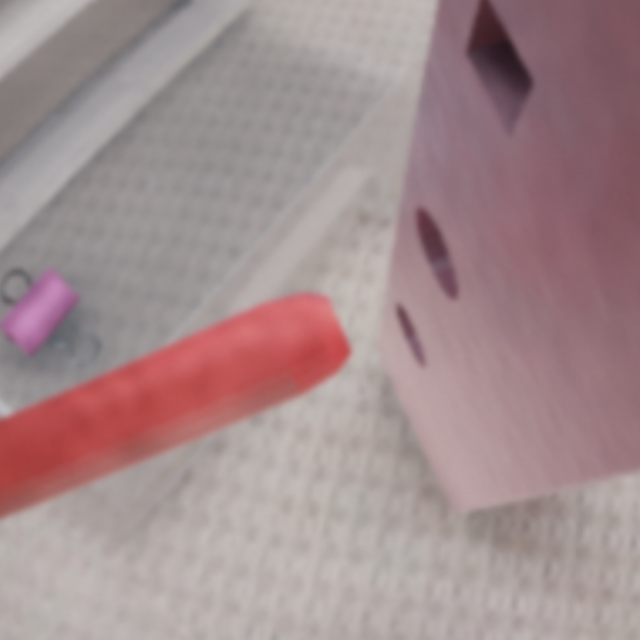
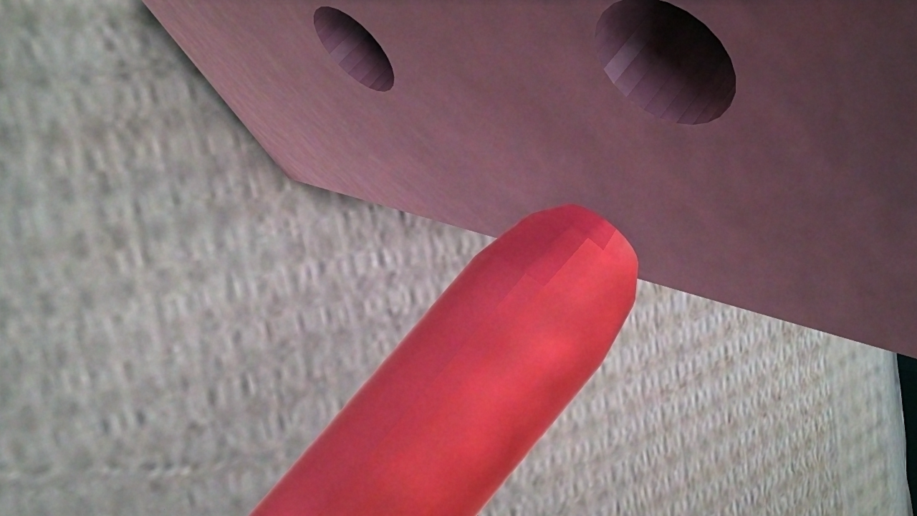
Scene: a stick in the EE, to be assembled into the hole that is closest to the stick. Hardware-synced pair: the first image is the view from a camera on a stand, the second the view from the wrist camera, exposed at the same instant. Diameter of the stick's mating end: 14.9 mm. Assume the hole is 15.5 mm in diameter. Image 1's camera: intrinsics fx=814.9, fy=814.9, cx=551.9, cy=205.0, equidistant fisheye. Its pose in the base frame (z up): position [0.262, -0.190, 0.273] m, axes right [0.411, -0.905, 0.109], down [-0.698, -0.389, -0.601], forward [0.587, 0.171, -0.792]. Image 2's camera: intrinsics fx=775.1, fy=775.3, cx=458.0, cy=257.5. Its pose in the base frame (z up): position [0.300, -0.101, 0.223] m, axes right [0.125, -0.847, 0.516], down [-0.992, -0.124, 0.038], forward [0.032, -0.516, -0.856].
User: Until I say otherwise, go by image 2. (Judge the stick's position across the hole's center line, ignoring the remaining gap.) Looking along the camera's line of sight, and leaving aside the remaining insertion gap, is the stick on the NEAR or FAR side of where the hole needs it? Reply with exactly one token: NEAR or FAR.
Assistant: FAR
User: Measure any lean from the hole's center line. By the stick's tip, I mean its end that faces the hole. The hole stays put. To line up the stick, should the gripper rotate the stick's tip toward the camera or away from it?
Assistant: Rotate the tip 3° away from the camera.
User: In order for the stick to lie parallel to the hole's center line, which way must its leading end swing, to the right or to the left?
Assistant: left
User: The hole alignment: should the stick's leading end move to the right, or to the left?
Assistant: left
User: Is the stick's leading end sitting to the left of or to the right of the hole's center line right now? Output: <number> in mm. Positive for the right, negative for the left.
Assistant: 5.3
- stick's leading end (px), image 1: (340, 324)
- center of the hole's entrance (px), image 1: (436, 253)
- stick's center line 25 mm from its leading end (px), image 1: (187, 387)
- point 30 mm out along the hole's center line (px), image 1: (256, 323)
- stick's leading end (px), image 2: (598, 238)
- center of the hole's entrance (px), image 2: (662, 64)
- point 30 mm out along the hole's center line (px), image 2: (483, 289)
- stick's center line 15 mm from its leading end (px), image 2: (494, 357)
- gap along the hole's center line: 18.3 mm
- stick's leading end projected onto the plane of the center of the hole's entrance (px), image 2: (695, 108)
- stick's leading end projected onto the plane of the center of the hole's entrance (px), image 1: (452, 279)
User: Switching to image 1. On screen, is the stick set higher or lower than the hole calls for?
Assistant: lower
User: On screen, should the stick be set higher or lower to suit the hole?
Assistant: higher
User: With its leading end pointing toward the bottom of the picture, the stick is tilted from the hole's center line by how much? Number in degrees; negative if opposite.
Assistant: -1
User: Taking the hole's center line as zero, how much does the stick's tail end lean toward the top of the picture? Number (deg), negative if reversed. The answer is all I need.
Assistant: -1
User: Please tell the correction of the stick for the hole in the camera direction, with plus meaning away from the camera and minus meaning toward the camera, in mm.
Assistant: +3.5 mm
